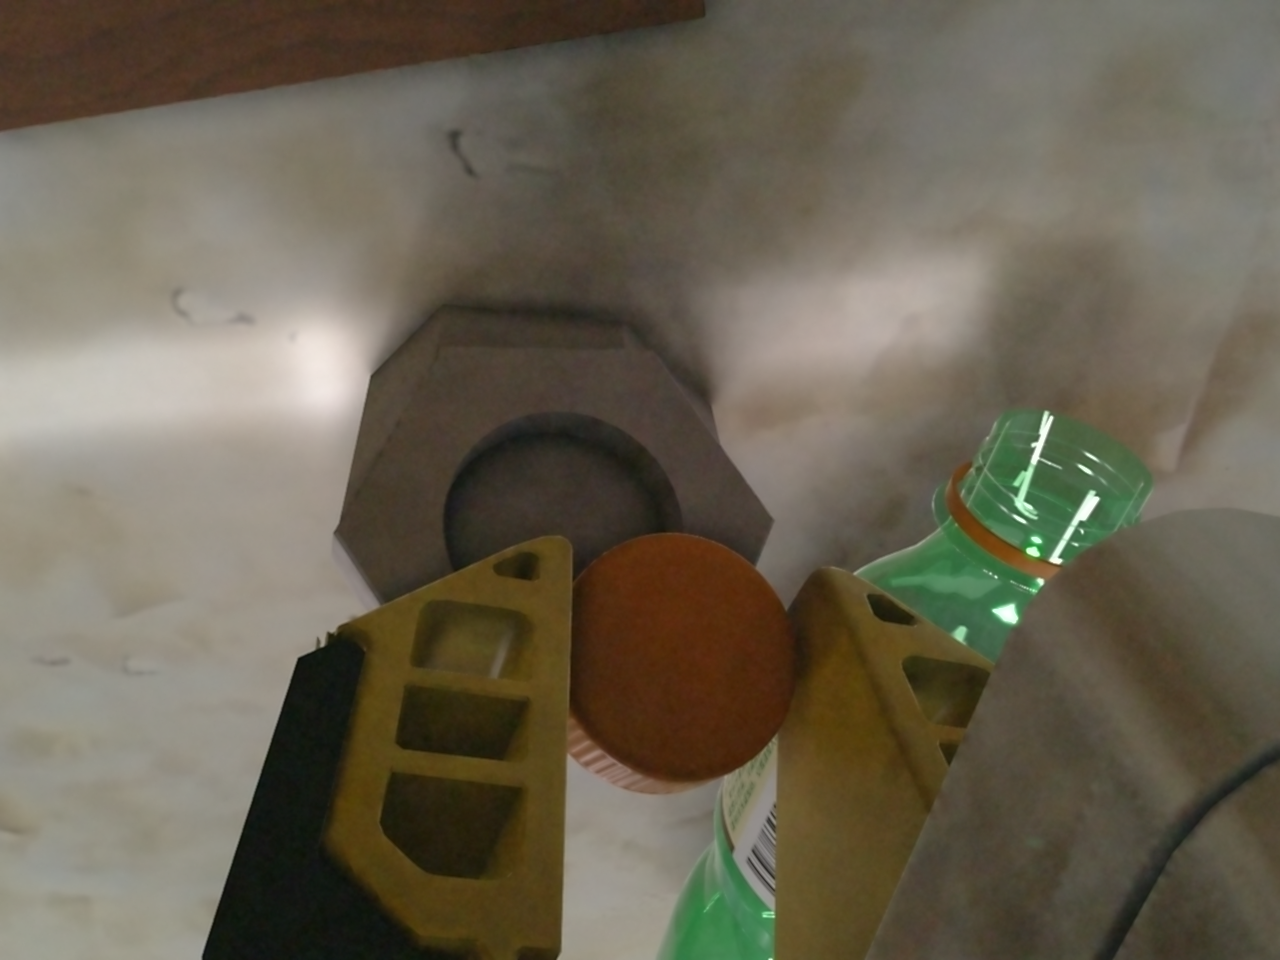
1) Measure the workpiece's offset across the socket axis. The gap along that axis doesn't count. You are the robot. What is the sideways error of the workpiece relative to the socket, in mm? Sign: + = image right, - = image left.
+11.4 mm
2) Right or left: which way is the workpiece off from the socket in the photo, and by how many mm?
Right, 11.4 mm
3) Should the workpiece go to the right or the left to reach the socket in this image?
The left
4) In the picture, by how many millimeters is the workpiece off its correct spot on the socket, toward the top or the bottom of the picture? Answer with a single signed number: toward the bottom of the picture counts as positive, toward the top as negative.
+18.5 mm
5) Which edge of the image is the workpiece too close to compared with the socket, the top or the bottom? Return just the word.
bottom
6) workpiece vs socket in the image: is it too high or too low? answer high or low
low
